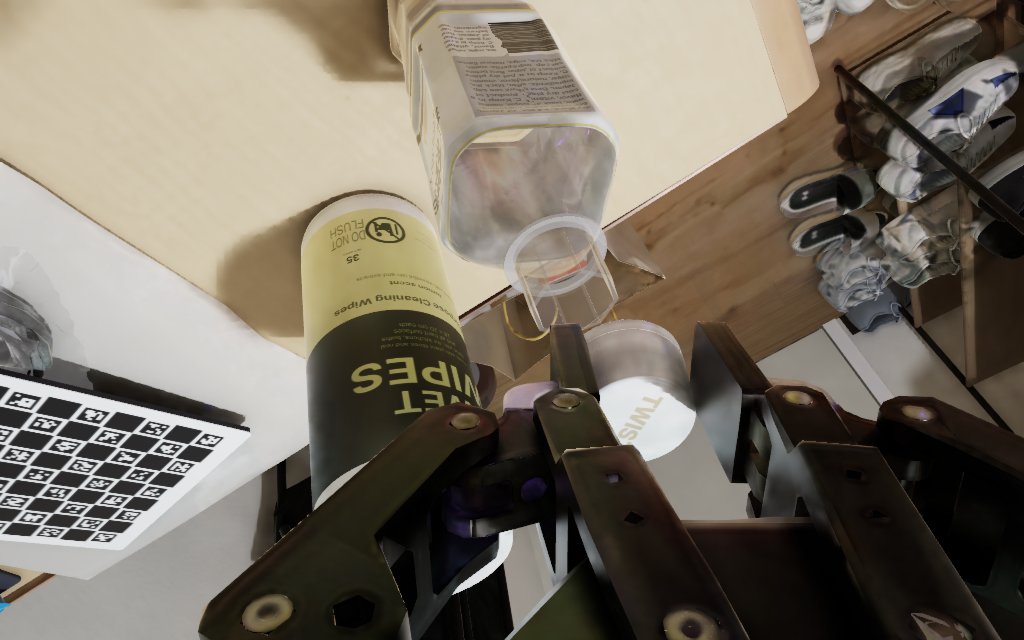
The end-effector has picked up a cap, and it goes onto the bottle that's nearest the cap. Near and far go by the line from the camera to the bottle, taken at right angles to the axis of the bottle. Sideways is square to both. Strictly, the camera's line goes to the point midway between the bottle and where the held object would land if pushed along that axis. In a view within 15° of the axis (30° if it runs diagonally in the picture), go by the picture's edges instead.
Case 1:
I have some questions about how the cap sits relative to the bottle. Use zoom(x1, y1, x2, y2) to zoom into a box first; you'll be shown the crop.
zoom(450, 220, 710, 480)
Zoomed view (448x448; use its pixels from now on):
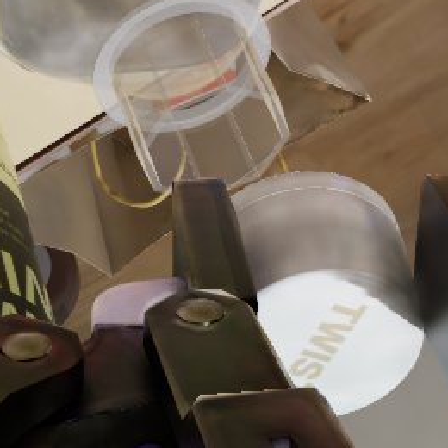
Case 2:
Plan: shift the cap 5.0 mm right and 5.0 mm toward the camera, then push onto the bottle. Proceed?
No. That move goes the wrong way. Tilt the cap's rear end 6° right and 15° away from the camera, pivoting on its leading end. Move the cap 5.0 mm left and 5.0 mm toward the camera. Then slide it straight on.
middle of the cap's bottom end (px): (296, 253)
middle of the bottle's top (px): (215, 144)
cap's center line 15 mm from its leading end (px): (313, 317)
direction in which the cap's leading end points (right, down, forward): [-0.04, -0.57, 0.82]
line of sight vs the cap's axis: 40°
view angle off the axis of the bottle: 48°
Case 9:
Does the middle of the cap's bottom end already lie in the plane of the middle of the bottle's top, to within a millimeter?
no
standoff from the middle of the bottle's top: 23.1 mm
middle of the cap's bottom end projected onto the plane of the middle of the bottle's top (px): (250, 150)
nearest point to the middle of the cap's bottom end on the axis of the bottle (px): (258, 248)
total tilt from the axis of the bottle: 16°
